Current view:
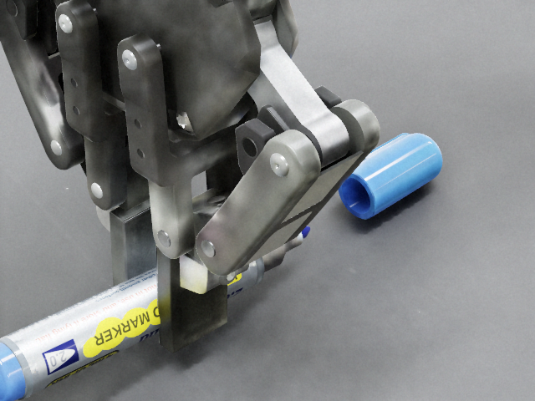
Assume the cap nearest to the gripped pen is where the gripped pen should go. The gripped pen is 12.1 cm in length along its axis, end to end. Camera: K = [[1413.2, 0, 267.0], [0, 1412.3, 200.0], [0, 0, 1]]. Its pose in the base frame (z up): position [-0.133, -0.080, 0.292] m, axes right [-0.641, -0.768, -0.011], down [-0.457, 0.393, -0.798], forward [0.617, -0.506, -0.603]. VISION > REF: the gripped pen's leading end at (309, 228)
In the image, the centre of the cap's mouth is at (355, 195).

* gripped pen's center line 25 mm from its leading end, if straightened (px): (252, 262)
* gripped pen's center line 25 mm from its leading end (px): (251, 255)
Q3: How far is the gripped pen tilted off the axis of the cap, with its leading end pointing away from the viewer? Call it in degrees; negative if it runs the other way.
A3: 4
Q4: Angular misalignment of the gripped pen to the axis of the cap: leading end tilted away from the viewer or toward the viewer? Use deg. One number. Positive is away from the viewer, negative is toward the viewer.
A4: 4
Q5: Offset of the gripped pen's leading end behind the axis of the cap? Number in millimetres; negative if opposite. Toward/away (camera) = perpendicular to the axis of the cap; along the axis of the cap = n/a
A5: -4.3
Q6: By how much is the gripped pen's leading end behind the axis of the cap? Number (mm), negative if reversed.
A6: -4.3
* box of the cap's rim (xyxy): [341, 177, 370, 213]
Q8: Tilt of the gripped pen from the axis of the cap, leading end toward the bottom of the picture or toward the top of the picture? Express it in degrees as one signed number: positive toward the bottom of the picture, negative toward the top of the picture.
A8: 5
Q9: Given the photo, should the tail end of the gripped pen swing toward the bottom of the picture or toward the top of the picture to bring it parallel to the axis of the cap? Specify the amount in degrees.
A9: 5° down
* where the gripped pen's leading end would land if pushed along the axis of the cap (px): (364, 195)
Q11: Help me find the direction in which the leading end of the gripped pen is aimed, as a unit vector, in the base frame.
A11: [0.04, -0.99, -0.10]
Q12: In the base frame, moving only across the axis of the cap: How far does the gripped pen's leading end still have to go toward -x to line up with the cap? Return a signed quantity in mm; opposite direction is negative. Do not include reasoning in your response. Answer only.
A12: -3.8
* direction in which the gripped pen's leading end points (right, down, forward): [0.74, -0.33, 0.59]
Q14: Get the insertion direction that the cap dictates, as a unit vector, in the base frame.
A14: [0.06, -1.00, 0.00]
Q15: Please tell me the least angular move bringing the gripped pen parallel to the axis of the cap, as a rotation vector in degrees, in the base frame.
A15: [-6, 0, 1]
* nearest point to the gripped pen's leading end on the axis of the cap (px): (301, 228)
